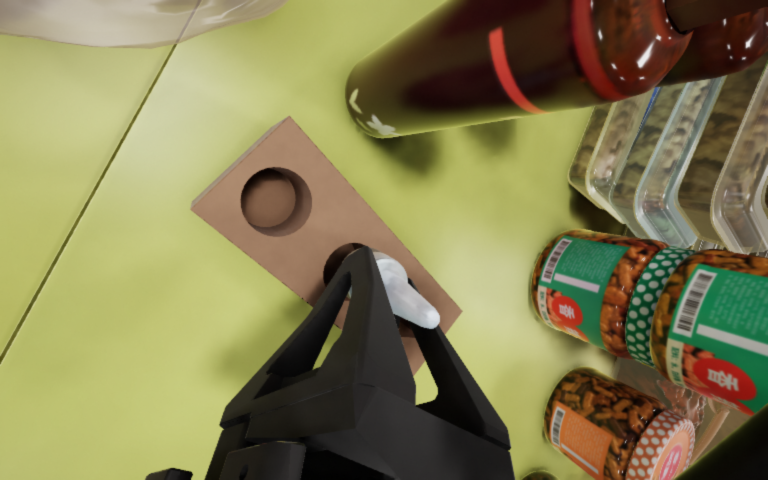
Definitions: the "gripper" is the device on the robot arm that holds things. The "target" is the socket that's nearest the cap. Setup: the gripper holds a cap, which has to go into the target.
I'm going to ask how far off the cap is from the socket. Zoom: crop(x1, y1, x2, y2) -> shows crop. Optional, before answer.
crop(290, 200, 450, 360)
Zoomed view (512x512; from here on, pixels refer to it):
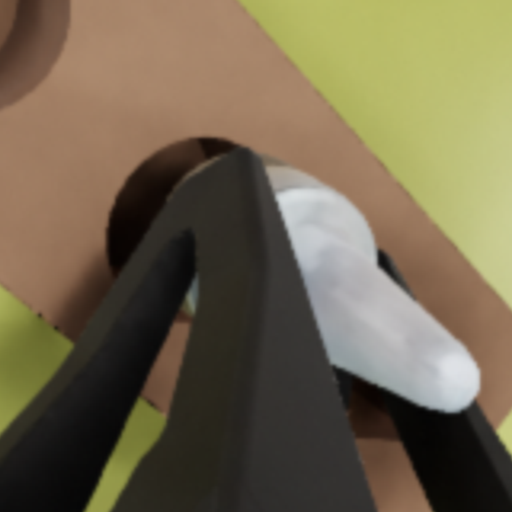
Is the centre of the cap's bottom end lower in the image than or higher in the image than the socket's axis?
Higher
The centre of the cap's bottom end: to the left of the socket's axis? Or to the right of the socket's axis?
Right
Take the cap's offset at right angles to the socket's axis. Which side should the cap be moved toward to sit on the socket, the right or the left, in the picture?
left
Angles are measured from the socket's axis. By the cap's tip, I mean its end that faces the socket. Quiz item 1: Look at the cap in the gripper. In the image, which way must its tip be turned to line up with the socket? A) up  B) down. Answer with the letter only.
B
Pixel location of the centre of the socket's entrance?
(198, 230)
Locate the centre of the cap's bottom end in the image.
(236, 236)
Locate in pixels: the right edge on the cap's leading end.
(313, 224)
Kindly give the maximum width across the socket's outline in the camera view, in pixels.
193
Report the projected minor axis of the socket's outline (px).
168
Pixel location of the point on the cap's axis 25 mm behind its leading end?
(312, 289)
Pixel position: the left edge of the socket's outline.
(106, 244)
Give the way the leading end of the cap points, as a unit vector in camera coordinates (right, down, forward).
[-0.47, -0.20, 0.86]
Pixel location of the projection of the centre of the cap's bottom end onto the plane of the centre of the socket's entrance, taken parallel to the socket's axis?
(206, 218)
